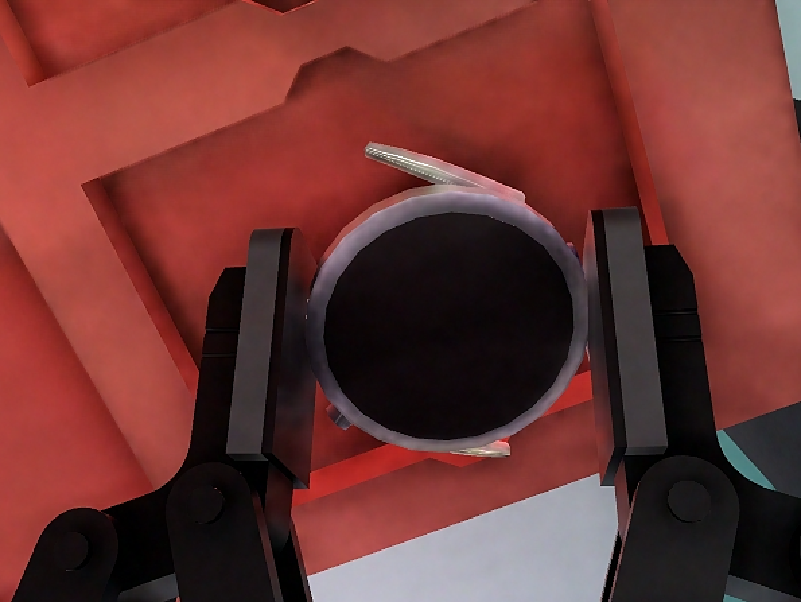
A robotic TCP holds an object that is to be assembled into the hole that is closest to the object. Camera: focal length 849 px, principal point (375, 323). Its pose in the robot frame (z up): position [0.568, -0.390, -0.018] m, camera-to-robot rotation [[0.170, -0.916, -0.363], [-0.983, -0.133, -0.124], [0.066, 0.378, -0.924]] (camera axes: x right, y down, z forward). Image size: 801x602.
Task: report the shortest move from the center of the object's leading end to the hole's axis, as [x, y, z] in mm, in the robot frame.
[1.5, 5.0, 0.0]

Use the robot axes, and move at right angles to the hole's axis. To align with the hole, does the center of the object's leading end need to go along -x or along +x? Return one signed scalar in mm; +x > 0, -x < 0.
+1.5

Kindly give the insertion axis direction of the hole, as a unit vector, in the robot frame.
[0.00, 0.00, -1.00]

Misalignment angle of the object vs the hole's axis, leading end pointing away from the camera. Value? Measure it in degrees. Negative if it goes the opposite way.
-2

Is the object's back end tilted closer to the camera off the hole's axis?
No

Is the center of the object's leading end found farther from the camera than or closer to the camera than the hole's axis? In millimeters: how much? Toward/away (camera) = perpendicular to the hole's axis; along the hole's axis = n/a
Farther, 3.8 mm

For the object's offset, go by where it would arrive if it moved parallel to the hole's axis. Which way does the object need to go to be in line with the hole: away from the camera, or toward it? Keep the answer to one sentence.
It needs to go toward the camera.

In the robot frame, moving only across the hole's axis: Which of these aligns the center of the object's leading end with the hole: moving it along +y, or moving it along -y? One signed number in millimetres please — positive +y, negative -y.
+5.0
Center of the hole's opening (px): (409, 278)
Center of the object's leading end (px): (441, 307)
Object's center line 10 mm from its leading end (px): (449, 332)
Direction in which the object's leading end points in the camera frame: [-0.05, -0.42, 0.91]
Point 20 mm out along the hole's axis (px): (422, 320)
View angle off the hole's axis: 20 degrees
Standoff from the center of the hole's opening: 8.3 mm
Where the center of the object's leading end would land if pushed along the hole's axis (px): (435, 290)
